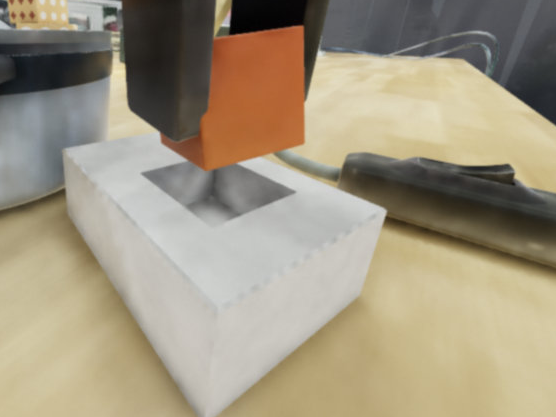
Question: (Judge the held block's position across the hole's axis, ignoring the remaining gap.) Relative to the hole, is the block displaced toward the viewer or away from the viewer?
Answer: Away from the viewer
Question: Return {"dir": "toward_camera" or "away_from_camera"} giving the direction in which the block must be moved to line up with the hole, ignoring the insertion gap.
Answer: {"dir": "toward_camera"}
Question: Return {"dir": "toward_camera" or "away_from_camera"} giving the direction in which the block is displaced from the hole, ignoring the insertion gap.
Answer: {"dir": "away_from_camera"}
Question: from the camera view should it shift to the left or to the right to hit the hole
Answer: to the left
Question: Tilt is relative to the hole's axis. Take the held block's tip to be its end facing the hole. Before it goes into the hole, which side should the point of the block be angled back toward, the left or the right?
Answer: It should be angled back toward the left.
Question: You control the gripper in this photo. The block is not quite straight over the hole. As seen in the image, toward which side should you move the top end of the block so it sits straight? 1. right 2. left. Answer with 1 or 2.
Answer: 1
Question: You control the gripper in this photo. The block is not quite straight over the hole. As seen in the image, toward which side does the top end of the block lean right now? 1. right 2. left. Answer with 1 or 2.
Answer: 2
